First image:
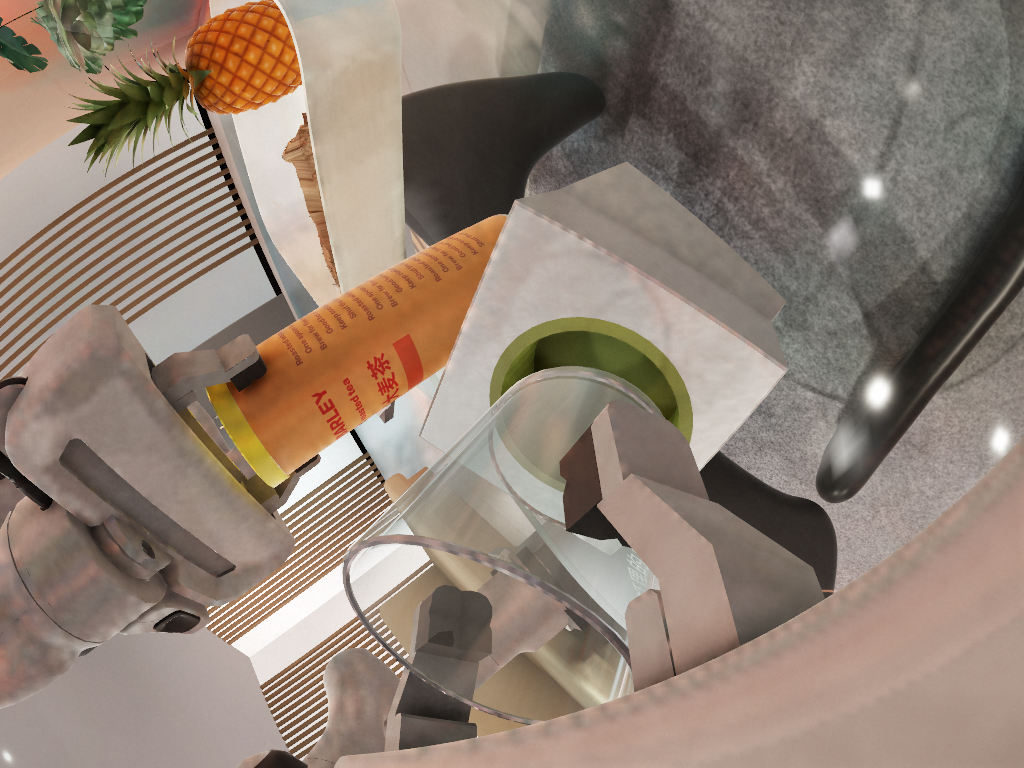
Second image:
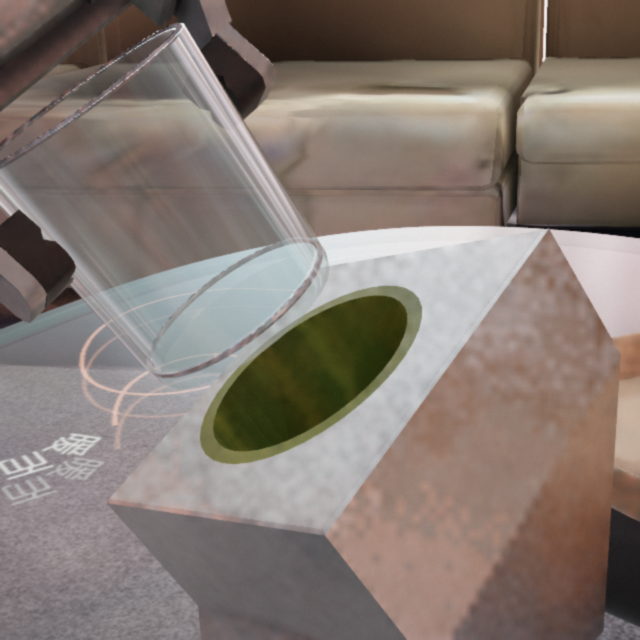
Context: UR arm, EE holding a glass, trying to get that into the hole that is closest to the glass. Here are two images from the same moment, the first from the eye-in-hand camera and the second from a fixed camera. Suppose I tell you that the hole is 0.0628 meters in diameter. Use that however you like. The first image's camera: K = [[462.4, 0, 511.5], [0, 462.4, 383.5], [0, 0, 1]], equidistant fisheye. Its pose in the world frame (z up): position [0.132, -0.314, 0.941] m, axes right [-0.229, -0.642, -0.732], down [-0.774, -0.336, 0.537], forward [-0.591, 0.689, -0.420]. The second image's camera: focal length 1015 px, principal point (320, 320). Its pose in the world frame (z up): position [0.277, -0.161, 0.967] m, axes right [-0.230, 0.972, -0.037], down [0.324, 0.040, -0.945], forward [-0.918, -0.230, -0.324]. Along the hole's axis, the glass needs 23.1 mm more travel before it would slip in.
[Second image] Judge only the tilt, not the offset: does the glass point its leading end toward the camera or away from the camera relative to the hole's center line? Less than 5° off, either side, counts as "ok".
ok

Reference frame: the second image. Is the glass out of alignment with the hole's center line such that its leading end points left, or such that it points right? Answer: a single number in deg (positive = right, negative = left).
0

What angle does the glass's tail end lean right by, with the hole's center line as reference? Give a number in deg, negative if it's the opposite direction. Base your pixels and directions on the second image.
0
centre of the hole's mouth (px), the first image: (586, 418)
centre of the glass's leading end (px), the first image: (582, 450)
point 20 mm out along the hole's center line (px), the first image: (569, 451)
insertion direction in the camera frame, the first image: [0.38, -0.45, 0.81]
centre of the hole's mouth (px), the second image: (307, 369)
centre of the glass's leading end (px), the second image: (243, 318)
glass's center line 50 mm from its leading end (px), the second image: (128, 165)
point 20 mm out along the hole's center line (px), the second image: (267, 313)
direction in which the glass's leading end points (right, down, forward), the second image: [0.54, 0.75, 0.38]
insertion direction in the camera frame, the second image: [0.54, 0.76, 0.37]
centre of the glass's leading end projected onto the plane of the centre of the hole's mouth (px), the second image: (291, 382)
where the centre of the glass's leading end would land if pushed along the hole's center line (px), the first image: (600, 411)
